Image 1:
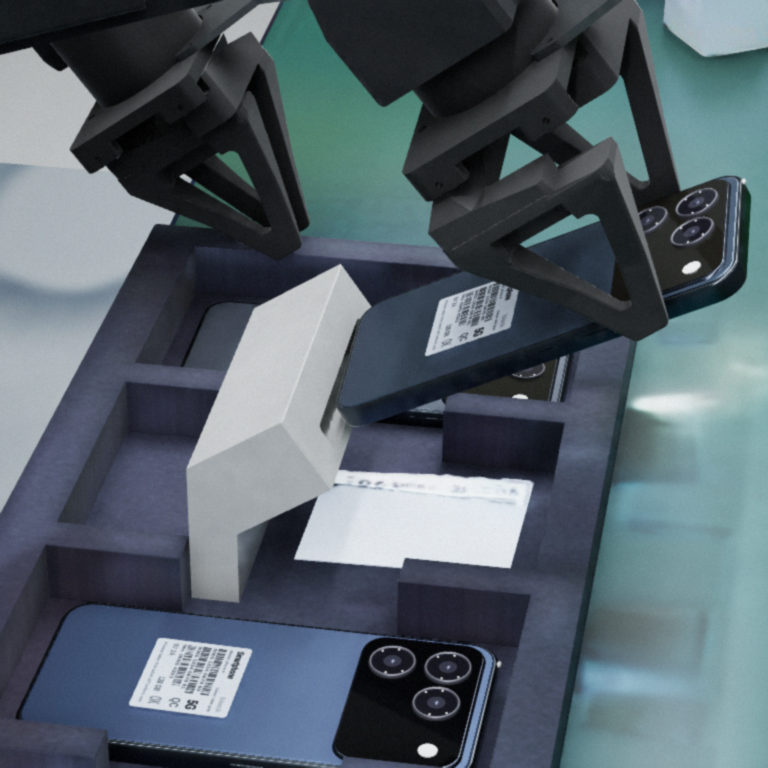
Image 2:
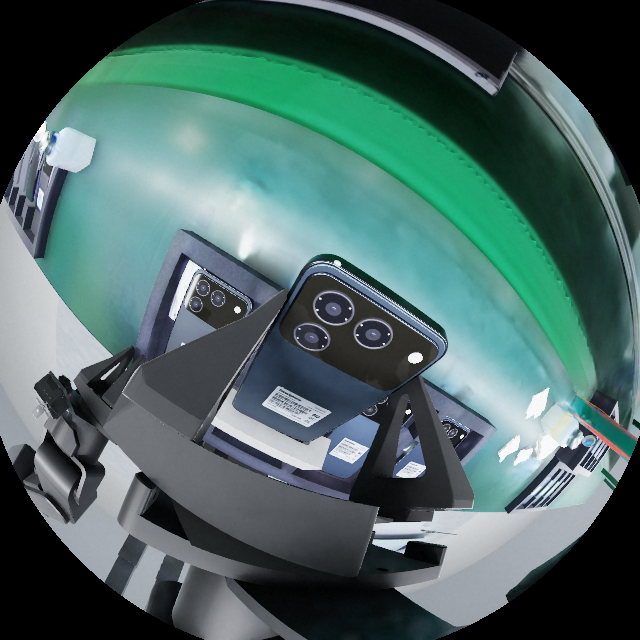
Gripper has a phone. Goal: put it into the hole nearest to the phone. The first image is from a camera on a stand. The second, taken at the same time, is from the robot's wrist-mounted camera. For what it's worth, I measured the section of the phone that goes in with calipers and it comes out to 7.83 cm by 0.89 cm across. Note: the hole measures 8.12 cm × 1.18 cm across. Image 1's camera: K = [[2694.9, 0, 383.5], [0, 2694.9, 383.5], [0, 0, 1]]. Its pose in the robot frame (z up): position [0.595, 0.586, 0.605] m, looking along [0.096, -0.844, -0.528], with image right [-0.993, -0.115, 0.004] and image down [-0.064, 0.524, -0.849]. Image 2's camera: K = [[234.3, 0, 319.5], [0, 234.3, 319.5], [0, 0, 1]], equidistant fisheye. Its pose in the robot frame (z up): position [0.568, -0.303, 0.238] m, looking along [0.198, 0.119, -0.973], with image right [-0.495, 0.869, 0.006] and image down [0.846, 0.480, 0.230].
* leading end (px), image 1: (350, 369)
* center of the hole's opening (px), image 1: (347, 381)
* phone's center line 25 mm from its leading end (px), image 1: (409, 348)
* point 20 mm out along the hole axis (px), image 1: (390, 360)
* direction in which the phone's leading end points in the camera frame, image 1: [-0.88, 0.32, 0.35]
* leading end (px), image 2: (271, 423)
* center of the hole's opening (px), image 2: (273, 422)
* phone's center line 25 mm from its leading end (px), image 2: (280, 415)
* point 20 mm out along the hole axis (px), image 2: (279, 418)
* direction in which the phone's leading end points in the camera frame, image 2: [-0.46, 0.63, 0.62]
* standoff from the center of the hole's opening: 3.2 mm
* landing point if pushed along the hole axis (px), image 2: (270, 424)
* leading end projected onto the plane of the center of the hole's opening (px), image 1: (343, 373)
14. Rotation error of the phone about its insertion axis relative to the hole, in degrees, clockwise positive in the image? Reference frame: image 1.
-2
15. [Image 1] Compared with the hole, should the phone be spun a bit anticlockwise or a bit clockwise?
clockwise
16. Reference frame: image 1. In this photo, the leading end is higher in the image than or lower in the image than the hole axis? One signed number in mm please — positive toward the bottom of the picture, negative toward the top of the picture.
-3.5
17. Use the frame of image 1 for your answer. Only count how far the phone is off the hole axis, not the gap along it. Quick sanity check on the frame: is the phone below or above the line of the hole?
Above
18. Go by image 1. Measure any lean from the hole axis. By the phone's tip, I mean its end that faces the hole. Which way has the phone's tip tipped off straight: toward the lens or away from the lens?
Toward the lens, by 4°.
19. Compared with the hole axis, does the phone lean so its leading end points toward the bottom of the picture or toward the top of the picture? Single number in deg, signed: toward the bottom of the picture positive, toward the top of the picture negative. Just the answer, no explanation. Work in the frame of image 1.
-5
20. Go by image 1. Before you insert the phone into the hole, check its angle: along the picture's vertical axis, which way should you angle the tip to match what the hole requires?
Down
